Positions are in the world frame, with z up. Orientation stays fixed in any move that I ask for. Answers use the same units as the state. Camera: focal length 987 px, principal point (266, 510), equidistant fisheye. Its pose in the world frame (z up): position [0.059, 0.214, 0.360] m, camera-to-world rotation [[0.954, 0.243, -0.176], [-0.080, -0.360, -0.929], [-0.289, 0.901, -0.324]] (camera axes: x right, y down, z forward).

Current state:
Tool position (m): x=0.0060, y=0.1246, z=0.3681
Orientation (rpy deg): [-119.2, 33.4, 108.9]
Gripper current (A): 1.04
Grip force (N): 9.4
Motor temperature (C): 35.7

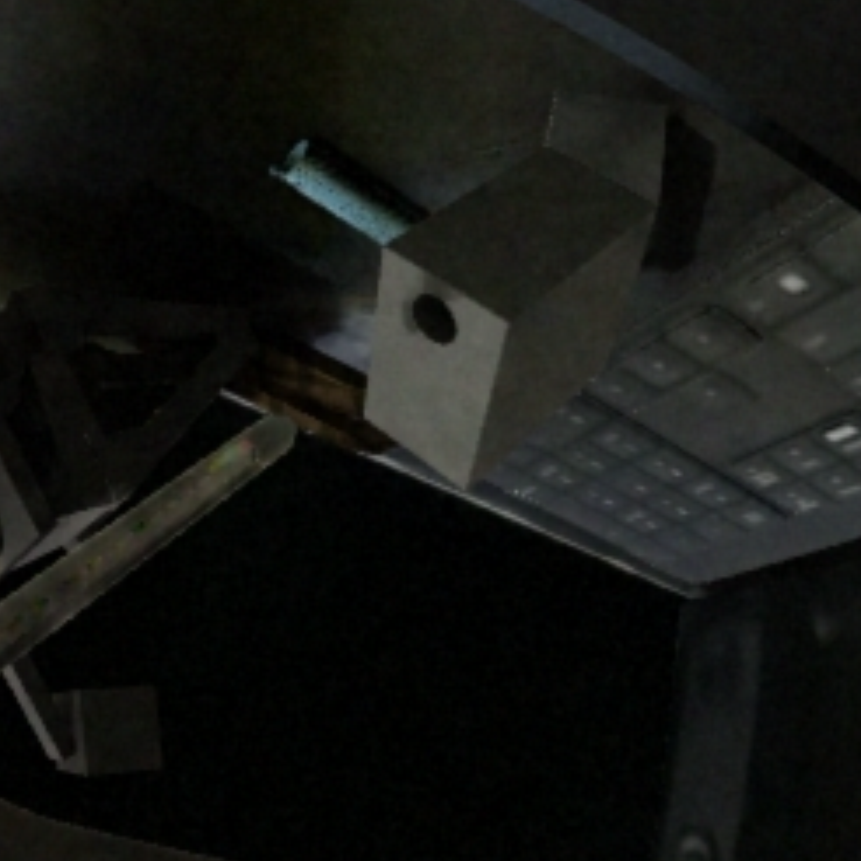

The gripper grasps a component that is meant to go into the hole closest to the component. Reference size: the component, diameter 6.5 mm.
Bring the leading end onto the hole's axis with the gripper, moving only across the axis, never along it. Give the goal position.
x=0.0083, y=0.1286, z=0.3682

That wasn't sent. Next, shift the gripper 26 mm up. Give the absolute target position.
x=0.0060, y=0.1246, z=0.3941

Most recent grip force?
9.4 N
